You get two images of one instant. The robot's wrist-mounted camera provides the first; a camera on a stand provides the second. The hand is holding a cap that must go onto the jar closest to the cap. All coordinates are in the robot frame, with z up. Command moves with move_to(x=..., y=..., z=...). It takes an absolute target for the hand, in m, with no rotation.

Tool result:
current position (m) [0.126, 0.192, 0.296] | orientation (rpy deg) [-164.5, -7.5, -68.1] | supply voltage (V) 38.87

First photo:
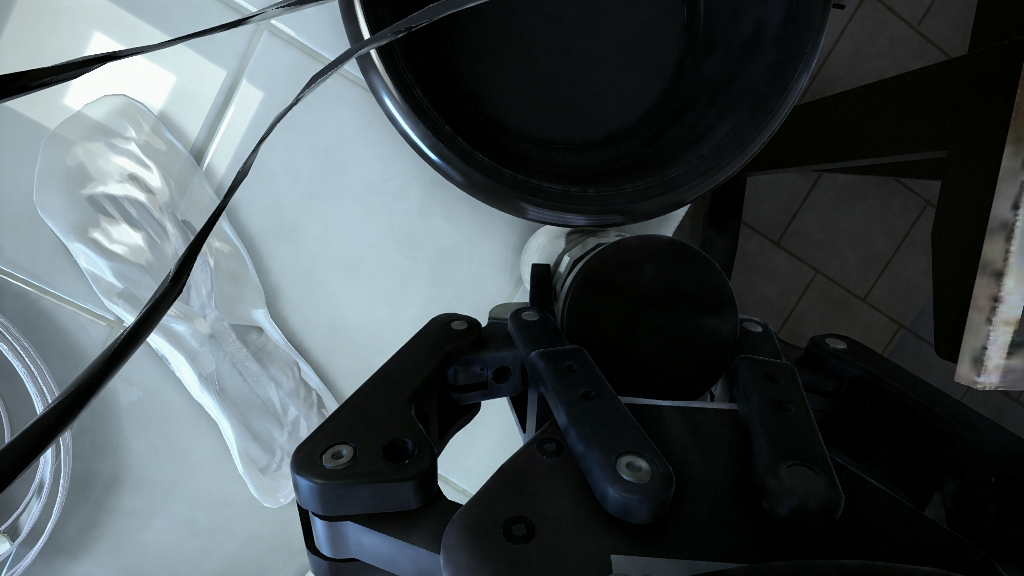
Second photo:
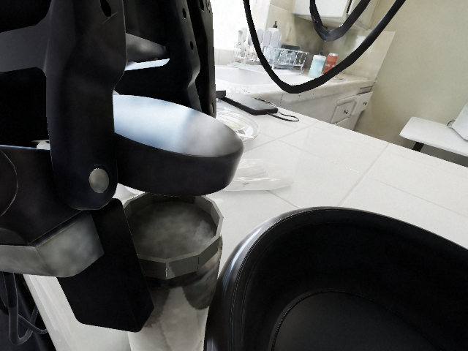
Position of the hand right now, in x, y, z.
[0.126, 0.192, 0.296]
